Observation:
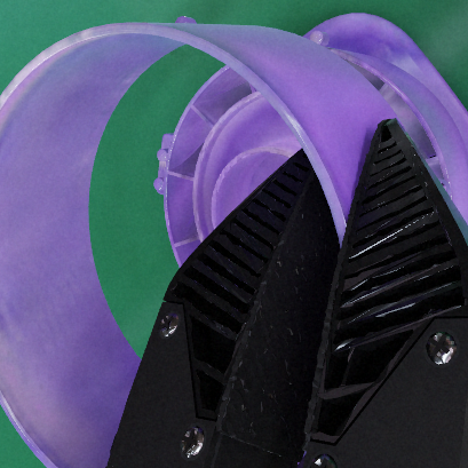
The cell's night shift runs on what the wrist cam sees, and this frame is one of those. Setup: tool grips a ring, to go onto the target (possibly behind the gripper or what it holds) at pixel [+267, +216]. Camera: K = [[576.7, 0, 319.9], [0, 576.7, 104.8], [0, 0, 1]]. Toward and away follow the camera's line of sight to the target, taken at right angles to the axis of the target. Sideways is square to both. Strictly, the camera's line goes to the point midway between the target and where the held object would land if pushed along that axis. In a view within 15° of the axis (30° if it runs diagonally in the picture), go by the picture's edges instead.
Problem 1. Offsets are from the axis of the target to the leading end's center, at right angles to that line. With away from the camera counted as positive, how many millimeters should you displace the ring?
5.7 mm
